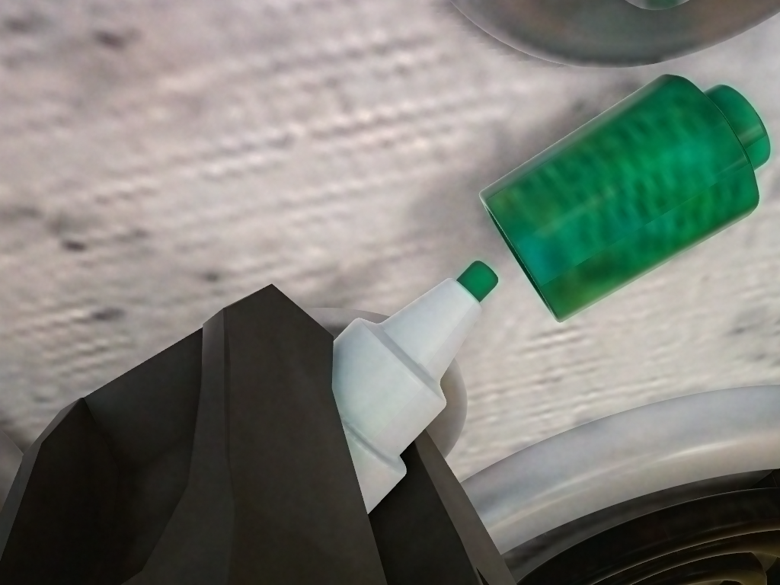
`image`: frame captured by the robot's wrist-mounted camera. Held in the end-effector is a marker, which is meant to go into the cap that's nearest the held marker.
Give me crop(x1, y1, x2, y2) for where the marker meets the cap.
crop(300, 160, 590, 450)
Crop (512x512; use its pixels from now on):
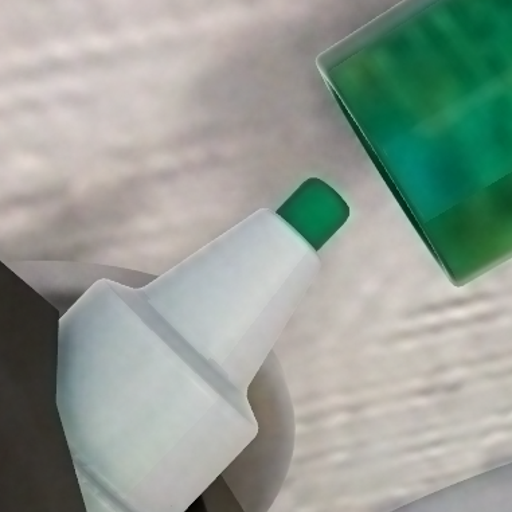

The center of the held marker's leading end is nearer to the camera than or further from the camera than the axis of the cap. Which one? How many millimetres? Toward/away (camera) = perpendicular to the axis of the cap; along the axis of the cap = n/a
Unclear from this view: probably between 9.0 mm nearer and 3.0 mm further. I'd look again from closer, or from another side.

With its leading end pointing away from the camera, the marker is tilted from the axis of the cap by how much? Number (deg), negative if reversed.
9

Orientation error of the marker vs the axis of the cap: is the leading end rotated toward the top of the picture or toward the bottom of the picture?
Up

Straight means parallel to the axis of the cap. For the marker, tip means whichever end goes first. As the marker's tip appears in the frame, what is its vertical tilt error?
Tip tilted up

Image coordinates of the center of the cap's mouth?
[383, 174]

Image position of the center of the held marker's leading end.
[333, 192]

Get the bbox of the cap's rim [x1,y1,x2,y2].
[325, 79, 443, 268]

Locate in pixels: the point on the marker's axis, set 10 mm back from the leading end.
[221, 309]

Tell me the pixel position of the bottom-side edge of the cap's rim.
[442, 269]

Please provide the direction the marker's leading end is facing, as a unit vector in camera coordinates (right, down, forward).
[0.69, -0.72, 0.02]

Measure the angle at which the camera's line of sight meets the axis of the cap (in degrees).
88

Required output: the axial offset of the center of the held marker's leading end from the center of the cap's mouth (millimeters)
3.2

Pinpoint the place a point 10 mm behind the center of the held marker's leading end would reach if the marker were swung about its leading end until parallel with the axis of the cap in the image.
[196, 275]

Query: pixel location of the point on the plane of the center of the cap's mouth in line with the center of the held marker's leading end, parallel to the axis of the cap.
[379, 164]
